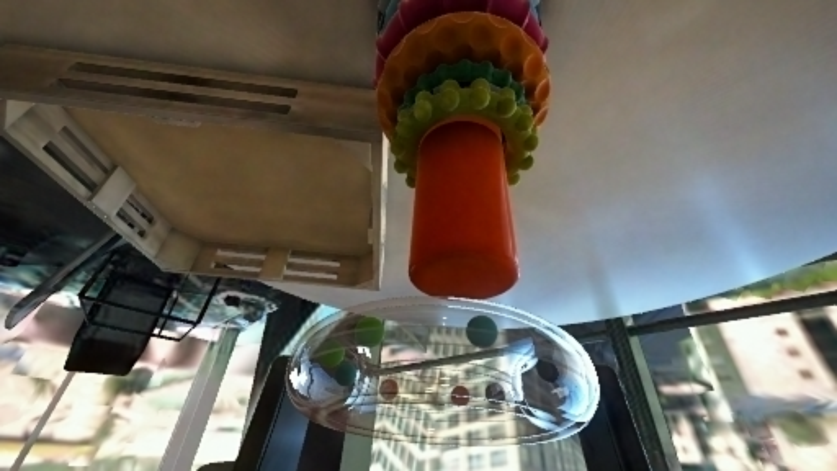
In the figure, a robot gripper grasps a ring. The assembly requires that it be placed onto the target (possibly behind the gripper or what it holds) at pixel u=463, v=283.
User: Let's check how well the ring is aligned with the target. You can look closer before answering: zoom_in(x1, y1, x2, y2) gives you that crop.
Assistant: zoom_in(360, 91, 740, 471)
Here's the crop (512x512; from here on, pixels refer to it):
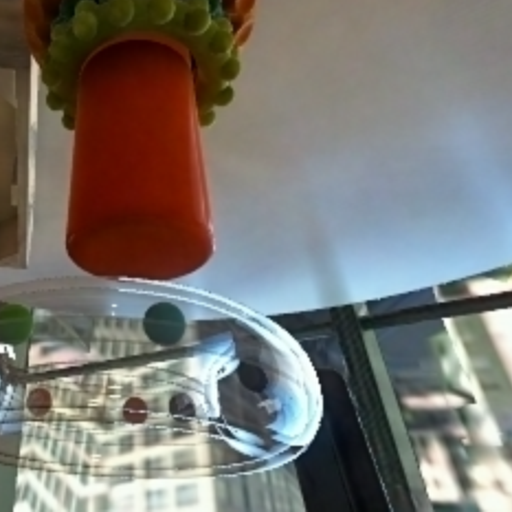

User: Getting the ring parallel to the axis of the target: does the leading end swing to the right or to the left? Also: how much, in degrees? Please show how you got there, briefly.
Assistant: Leading end at (105, 347)
20 mm back along its center line: (103, 446)
If it were straight, that would be at (103, 448)
The difference has a component of 0.0 px to the left
At about 4.92 px/mm, that's 0.0 / 4.92 = 0.0 mm
Its rear end leans asin(0.0 / 20) = 0° that way
So: 0°

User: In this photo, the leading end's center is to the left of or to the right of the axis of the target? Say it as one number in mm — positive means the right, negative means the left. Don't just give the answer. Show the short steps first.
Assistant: Leading end at (105, 347), target at (139, 258)
Gap along the axis ≈ 24.6 mm
Pushed straight on, it lands at (107, 250)
Its miss has a component of 31.9 px to the left
Scale that way ≈ 3.8 px/mm
Offset = 31.9 / 3.8 = 8.4 mm
So: -8.4

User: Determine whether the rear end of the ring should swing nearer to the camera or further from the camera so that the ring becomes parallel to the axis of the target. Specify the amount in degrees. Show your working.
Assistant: If it were straight, the ring would be seen about 75° from end-on
It's seen about 71° from end-on
Its rear end leans 75 - 71 = 4° nearer to the camera, so its leading end points further from the camera
So: 4° further

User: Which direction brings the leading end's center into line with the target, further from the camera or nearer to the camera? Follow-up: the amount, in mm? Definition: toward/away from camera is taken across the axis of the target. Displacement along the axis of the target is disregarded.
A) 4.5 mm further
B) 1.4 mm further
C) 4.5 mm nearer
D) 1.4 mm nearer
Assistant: A

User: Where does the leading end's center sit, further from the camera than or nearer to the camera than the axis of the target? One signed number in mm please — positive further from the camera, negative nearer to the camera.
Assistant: -4.5

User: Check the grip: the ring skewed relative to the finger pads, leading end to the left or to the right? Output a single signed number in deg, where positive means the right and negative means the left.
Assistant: 0

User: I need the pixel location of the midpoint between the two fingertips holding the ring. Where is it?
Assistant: (106, 329)

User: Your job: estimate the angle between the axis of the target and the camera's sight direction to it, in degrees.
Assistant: 65

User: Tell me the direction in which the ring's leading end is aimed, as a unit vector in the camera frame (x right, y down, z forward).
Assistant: [0.06, -0.78, 0.62]

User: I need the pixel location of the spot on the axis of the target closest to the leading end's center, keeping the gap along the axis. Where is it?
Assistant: (141, 353)
